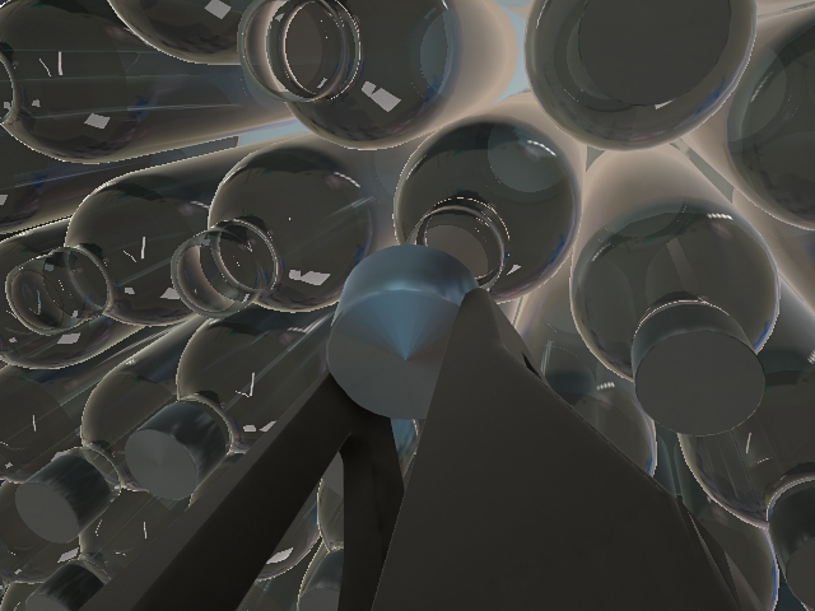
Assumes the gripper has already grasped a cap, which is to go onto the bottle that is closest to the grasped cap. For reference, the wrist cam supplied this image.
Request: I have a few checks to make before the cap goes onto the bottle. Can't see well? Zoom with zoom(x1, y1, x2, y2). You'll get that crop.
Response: zoom(290, 140, 600, 450)
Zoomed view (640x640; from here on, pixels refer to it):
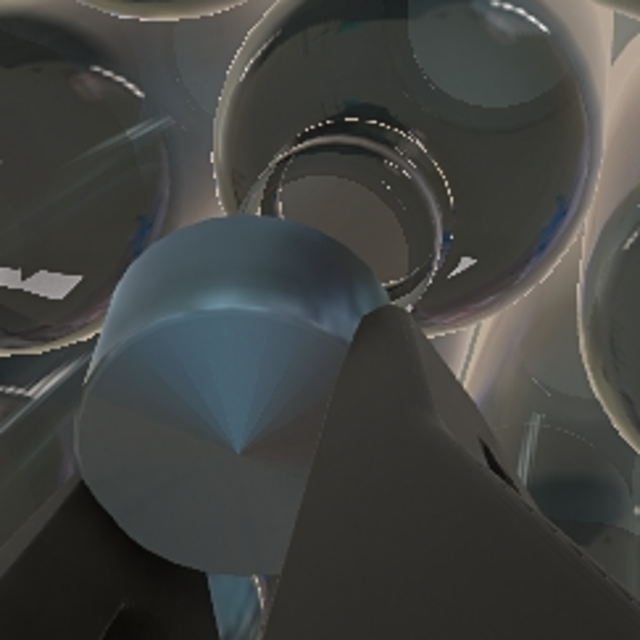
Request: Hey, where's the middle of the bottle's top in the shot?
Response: [326, 256]
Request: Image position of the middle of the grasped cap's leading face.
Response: [251, 348]
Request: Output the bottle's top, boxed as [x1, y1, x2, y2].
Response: [229, 157, 428, 350]
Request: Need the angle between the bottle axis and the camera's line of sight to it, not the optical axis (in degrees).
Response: 21 degrees
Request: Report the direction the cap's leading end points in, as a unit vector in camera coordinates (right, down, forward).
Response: [0.07, -0.51, 0.85]
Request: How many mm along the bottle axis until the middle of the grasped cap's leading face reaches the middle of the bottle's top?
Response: 36.3 mm
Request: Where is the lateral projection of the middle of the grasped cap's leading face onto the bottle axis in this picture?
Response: [245, 369]
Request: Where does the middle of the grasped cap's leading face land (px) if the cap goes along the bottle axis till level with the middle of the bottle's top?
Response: [331, 238]
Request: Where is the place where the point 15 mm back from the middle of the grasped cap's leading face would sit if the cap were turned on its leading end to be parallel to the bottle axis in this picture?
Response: [203, 413]
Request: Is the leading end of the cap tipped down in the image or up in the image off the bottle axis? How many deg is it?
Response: up, 9 degrees
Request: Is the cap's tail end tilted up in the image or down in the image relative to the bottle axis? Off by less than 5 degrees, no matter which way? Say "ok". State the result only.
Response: down
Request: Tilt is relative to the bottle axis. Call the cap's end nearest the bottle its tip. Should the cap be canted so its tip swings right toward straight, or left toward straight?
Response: Right
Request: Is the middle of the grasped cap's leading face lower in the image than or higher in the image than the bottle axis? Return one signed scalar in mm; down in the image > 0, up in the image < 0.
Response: -2.2
